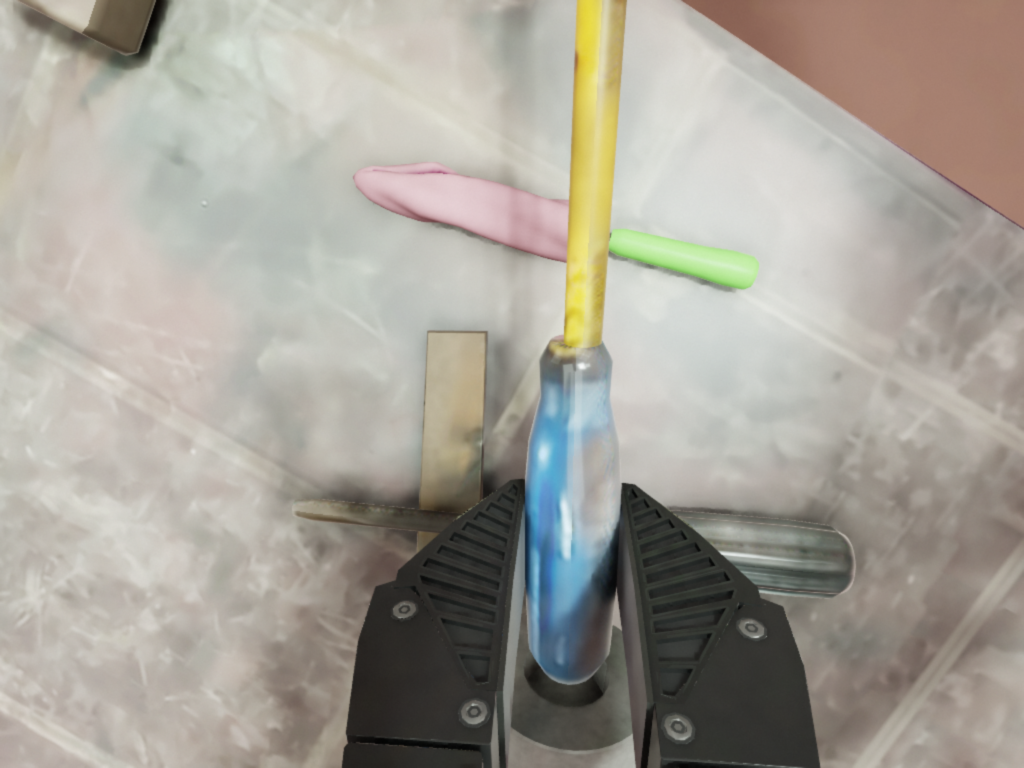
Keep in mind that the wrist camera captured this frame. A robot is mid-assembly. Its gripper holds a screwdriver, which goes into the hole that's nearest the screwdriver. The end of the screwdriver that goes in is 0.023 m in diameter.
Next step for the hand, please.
Tilt the screwdriver's tail end 4° to the right, pivoting on its leading end. Move the screwdriver 3.2 mm away from the viewer. Then push it straight in.
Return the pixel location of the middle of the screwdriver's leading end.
(568, 665)
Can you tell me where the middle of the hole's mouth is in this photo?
(566, 670)
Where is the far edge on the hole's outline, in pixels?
(570, 638)
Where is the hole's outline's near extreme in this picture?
(561, 706)
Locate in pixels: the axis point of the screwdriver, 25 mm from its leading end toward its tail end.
(570, 595)
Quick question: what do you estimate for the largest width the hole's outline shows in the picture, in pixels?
88
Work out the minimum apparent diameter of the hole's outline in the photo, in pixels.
68
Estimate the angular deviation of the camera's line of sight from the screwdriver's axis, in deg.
44
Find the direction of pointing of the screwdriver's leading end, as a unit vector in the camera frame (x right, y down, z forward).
[0.01, 0.93, 0.36]
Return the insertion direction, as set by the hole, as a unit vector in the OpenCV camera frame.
[-0.06, 0.93, 0.37]
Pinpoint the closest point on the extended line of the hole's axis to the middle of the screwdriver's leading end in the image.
(568, 656)
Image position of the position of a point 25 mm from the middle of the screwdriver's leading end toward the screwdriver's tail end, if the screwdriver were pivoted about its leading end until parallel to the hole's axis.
(577, 596)
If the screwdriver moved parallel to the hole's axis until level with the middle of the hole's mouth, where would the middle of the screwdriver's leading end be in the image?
(566, 678)
